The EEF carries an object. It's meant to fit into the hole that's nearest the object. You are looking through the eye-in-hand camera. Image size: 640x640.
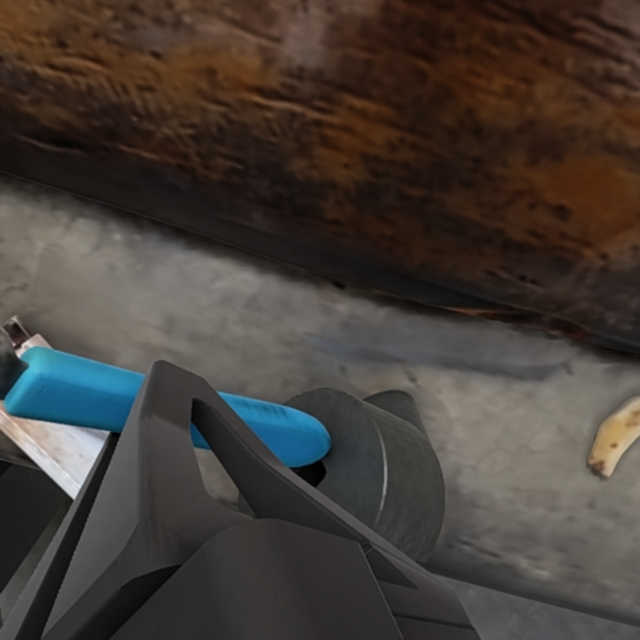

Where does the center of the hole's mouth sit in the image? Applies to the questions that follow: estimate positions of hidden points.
[304, 482]
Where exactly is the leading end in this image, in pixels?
[320, 445]
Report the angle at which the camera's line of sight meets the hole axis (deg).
44
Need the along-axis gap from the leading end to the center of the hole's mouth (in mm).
1
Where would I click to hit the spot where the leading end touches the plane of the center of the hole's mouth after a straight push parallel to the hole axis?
[323, 446]
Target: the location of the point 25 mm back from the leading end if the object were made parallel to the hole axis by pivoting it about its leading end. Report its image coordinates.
[265, 426]
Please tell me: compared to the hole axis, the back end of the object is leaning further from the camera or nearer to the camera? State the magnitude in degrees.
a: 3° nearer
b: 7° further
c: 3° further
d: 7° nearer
d
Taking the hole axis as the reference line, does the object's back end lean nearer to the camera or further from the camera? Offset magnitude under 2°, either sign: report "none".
Nearer
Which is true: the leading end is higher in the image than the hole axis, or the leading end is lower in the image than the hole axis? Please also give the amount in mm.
12 mm higher
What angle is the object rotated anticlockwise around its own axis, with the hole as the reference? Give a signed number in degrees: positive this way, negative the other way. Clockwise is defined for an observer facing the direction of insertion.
-4
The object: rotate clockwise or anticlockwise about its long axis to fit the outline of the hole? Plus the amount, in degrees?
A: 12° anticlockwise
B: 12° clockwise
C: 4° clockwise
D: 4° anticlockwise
D
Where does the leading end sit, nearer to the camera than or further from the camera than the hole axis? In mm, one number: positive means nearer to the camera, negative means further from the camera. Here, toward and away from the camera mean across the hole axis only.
3
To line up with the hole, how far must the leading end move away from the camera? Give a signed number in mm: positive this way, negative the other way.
3
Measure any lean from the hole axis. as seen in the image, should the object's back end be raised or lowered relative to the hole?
it should be raised.
